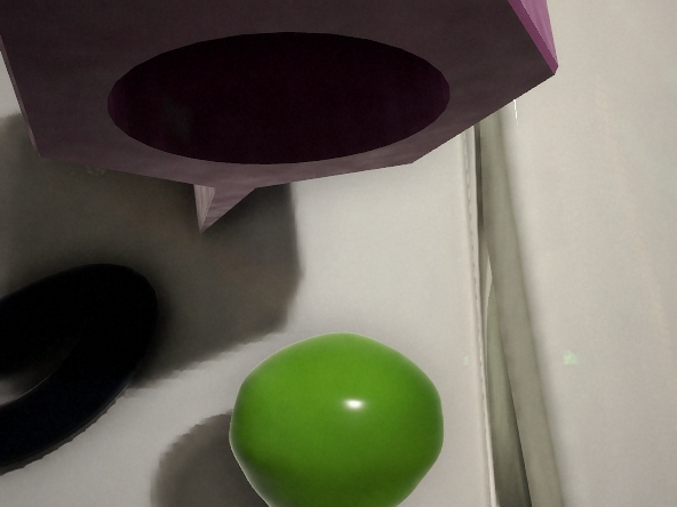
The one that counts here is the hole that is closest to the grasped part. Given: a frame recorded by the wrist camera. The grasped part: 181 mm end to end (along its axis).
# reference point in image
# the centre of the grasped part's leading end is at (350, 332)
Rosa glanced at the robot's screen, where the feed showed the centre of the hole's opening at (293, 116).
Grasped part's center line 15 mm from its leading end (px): (333, 491)
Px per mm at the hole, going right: 13.6
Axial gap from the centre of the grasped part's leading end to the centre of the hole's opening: 16.7 mm
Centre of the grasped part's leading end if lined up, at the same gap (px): (325, 341)
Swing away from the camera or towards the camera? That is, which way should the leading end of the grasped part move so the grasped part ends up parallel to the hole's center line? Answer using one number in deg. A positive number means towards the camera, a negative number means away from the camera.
-1
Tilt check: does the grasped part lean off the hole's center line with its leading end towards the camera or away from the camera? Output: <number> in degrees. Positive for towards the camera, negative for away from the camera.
1
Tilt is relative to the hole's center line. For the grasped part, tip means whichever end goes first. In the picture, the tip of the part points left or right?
right
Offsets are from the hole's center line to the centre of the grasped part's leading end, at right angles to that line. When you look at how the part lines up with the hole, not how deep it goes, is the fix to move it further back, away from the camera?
No
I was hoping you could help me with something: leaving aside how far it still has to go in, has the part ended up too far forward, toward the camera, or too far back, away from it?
back
